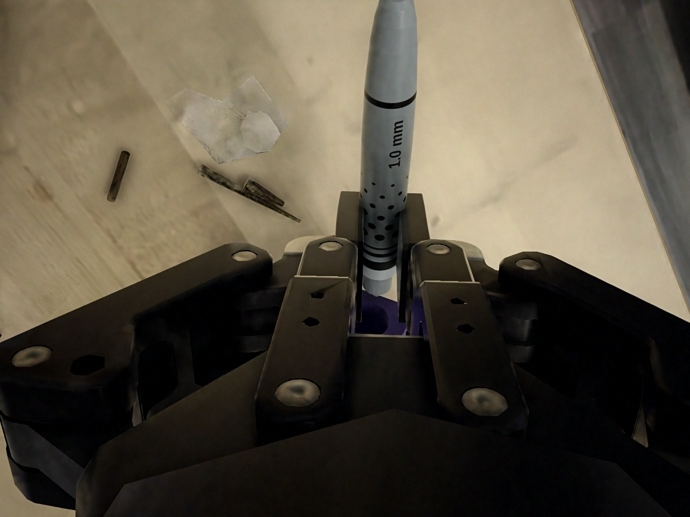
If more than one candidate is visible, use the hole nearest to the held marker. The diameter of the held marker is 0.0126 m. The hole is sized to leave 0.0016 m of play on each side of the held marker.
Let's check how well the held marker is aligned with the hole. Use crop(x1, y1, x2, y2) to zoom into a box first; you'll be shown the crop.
crop(240, 110, 500, 370)
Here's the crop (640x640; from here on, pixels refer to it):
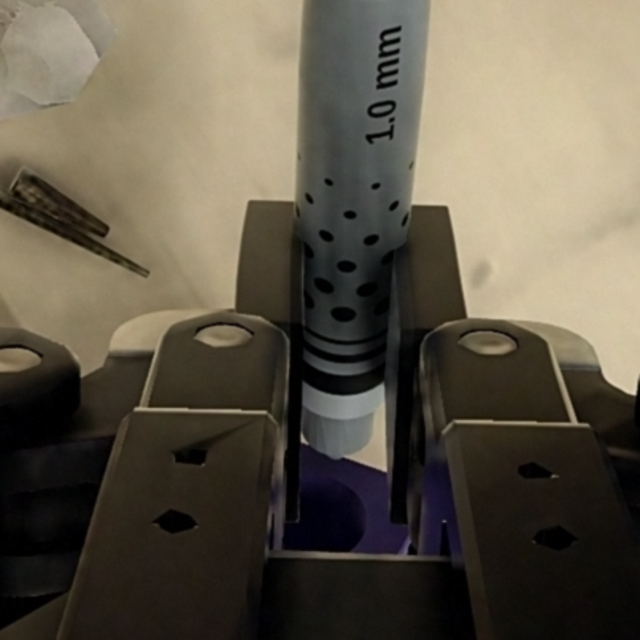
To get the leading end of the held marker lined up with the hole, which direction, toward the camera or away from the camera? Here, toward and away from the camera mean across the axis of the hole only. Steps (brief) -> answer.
Leading end at (335, 454), hole at (305, 517)
Gap along the axis ≈ 2.3 mm
Pushed straight in, it lands at (334, 466)
Its miss has a component of 52.0 px away from the camera
Scale that way ≈ 5.59 px/mm
Offset = 52.0 / 5.59 = 9.3 mm
Final answer: toward
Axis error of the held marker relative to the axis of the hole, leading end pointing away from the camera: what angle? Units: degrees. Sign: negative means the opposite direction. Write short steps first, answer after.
Leading end at (335, 454)
50 mm back along its center line: (352, 188)
If it were straight, that would be at (356, 133)
The difference has a component of 48.1 px toward the camera
At about 5.27 px/mm, that's 48.1 / 5.27 = 9.1 mm
Its tail end leans asin(9.1 / 50) = 10° that way, so its leading end points away from the camera
Final answer: 10
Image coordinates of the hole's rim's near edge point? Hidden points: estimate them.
(302, 564)
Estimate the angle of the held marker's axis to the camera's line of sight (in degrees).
34 degrees
